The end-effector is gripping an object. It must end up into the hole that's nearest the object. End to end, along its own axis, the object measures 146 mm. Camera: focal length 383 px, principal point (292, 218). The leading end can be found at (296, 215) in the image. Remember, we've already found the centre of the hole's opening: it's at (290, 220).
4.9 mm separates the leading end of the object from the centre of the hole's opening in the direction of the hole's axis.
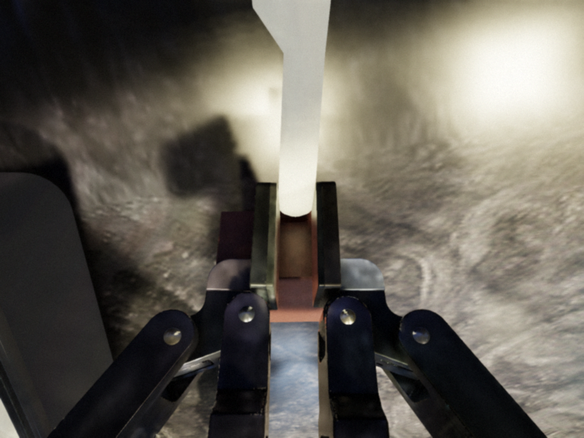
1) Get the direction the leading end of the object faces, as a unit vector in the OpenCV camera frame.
[0.00, 0.50, 0.86]

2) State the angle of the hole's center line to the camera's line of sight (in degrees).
31

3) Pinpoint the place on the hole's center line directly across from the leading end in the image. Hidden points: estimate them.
(290, 213)

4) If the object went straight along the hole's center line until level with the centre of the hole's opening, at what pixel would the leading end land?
(296, 221)

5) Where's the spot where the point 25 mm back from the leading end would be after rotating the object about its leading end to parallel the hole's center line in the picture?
(296, 173)

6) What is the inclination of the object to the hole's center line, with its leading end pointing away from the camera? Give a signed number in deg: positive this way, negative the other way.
1

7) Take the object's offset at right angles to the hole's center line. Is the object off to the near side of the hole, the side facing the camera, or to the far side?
near

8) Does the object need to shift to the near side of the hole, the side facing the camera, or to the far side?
far
